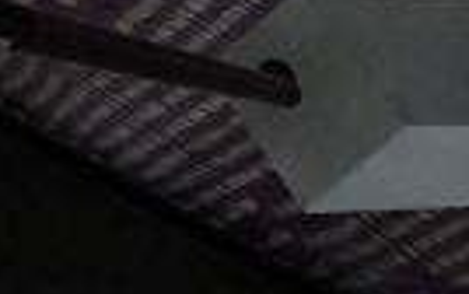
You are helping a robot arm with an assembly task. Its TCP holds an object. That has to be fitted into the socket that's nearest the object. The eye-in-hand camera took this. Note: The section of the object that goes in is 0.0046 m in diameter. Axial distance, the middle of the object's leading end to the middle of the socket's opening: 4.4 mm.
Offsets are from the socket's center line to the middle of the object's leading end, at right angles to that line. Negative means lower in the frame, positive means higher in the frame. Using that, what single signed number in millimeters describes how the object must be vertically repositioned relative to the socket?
+1.5 mm
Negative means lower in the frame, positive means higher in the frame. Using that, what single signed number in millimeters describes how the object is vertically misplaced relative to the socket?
-1.5 mm
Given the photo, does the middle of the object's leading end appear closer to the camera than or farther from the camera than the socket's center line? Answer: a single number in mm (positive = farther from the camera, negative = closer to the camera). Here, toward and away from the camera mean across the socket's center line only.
-5.8
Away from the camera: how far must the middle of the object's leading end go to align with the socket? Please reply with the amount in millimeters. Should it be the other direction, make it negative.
5.8
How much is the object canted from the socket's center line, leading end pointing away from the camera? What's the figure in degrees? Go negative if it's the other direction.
10
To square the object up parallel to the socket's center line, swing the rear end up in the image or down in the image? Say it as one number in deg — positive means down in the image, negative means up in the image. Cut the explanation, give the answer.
7
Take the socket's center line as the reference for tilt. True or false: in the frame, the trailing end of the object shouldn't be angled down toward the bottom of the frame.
False
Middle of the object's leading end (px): (293, 95)
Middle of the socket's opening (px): (275, 82)
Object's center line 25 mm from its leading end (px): (171, 66)
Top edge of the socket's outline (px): (273, 60)
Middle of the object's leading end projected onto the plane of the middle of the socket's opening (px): (318, 95)
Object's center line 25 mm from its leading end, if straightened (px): (139, 93)
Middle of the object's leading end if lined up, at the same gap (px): (251, 82)
